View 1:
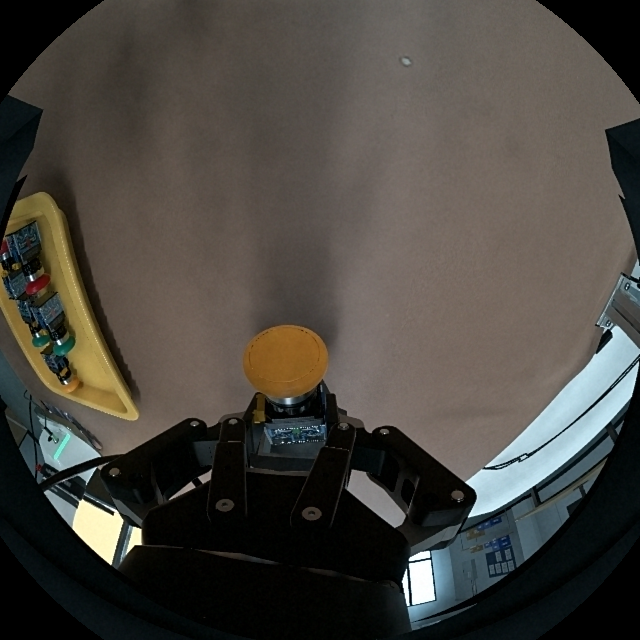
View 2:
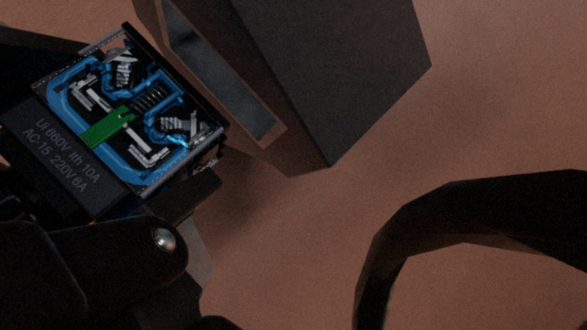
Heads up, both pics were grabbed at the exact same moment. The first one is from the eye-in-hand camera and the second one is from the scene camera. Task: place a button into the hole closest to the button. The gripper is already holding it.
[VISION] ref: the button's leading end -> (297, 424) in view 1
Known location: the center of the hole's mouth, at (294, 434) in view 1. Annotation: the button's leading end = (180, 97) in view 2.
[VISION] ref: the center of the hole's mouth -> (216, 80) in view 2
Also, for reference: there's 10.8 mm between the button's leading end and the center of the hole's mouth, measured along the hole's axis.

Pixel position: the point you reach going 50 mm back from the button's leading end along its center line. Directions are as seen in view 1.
(290, 385)
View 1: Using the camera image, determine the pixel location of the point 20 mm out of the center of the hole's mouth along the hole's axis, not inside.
(292, 418)
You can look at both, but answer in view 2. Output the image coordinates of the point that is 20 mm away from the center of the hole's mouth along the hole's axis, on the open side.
(161, 126)
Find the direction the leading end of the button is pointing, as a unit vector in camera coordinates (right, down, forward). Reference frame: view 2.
[0.66, -0.65, 0.38]
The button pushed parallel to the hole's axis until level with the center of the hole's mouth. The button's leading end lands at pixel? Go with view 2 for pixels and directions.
(209, 73)
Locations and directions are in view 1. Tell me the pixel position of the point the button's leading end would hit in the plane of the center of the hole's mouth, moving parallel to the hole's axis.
(298, 432)
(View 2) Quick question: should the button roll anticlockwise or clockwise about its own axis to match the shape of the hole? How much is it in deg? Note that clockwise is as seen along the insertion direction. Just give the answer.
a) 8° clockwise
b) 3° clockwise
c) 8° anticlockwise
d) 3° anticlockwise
a
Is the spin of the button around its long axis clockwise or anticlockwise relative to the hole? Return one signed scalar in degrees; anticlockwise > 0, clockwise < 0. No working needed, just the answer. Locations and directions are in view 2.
8
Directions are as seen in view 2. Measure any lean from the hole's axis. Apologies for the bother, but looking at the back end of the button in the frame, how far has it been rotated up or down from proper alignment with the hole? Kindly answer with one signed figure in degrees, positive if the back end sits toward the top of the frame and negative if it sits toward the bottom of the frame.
+2°
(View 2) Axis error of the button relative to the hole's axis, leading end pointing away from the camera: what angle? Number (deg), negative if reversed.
8
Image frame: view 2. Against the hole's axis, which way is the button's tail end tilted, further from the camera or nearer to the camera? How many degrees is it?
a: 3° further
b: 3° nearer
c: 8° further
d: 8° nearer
d
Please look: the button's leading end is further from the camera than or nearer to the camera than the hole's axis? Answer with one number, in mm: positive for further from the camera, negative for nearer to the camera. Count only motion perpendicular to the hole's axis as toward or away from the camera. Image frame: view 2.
1.8
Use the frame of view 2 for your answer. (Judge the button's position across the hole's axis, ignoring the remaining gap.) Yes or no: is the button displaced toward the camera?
No
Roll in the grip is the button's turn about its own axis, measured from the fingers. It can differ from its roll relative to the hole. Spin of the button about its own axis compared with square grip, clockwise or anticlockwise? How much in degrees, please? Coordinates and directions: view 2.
Anticlockwise, 7°
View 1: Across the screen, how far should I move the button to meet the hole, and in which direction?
3.0 mm to the left
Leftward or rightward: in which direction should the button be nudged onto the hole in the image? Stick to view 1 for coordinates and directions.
Leftward
